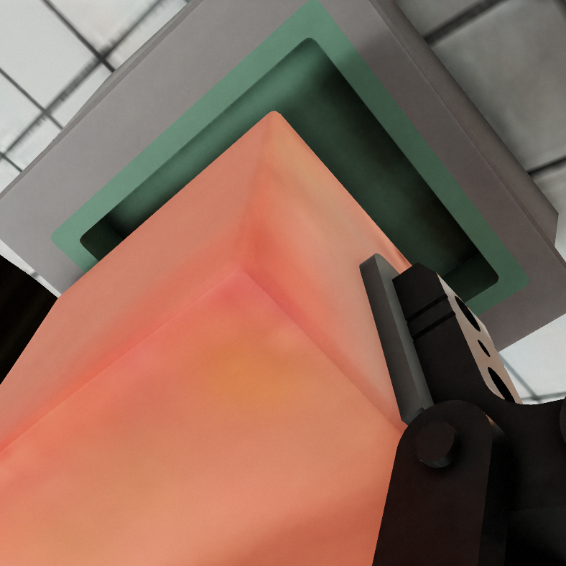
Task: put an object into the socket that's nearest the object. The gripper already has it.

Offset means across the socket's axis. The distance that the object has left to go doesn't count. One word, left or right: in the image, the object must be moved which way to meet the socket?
right

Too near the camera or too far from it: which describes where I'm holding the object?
Too far from it.
